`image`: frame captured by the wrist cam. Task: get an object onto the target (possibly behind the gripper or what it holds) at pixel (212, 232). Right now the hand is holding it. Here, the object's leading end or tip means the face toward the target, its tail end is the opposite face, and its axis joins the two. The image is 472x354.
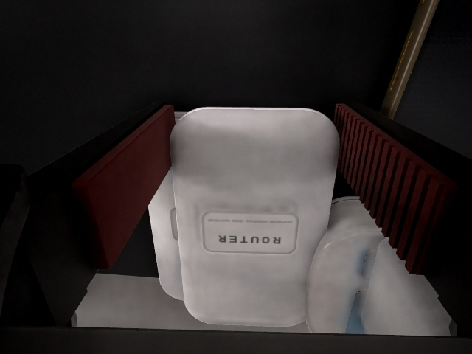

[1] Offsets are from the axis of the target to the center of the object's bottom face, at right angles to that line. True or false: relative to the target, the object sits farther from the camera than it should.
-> False

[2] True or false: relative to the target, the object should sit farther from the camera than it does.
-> True

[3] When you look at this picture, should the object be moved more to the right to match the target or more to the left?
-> left

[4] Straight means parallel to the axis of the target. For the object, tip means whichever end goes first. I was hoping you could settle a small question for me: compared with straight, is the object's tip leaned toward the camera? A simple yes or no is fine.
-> No

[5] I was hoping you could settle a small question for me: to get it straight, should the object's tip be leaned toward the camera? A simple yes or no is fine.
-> Yes
